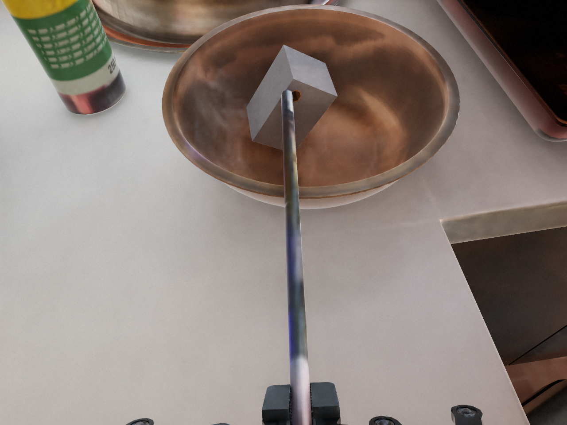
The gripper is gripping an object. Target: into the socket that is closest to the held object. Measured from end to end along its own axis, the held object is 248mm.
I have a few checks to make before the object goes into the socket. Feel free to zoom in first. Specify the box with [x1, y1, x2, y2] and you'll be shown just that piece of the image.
[230, 50, 330, 150]
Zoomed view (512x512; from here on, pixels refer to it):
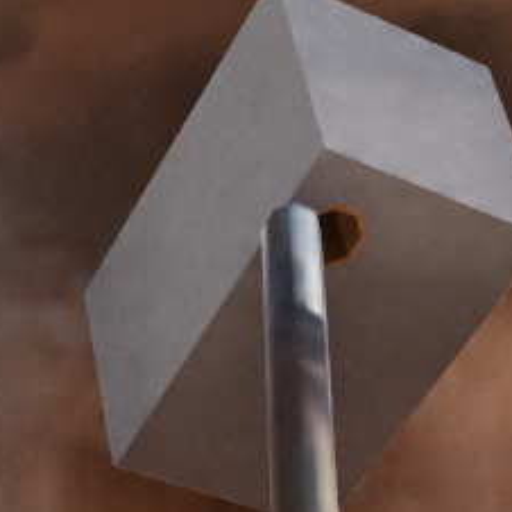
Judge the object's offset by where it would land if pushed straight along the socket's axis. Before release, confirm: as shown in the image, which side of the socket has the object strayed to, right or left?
Left
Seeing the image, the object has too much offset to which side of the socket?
The left
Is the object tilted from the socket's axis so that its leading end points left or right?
Right
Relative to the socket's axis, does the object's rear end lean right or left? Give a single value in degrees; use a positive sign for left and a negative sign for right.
5.3
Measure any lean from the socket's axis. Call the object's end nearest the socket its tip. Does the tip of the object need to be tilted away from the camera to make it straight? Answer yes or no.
no
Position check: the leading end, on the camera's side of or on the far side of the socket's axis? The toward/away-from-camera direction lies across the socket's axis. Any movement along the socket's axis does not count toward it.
Camera's side
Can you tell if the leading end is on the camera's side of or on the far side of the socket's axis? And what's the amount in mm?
Camera's side, 4.5 mm
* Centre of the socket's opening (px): (328, 237)
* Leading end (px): (291, 229)
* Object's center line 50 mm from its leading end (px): (300, 421)
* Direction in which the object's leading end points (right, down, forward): [-0.01, -0.67, 0.74]
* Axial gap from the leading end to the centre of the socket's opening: 1.5 mm
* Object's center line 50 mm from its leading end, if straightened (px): (360, 490)
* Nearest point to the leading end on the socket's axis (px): (330, 245)
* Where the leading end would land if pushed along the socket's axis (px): (289, 221)
